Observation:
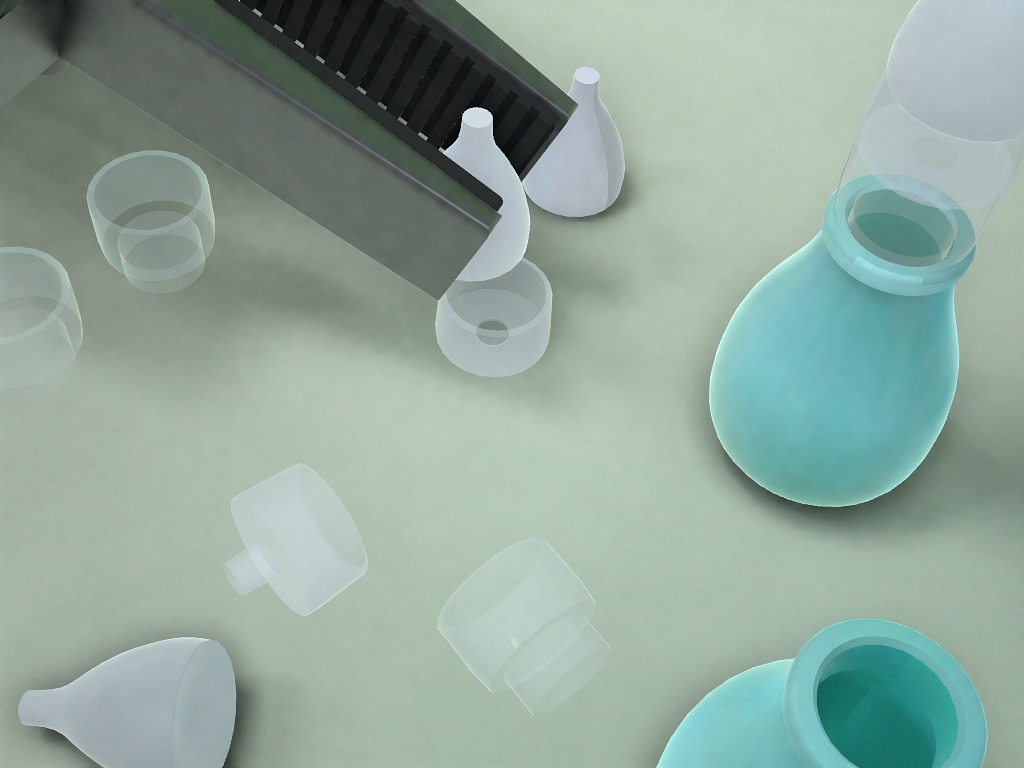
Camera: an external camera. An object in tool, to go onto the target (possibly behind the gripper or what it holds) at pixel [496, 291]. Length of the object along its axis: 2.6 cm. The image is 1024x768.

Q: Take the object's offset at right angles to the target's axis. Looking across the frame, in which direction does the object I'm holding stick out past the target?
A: To the left.

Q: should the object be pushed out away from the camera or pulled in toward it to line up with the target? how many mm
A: pulled in toward the camera, 5.2 mm
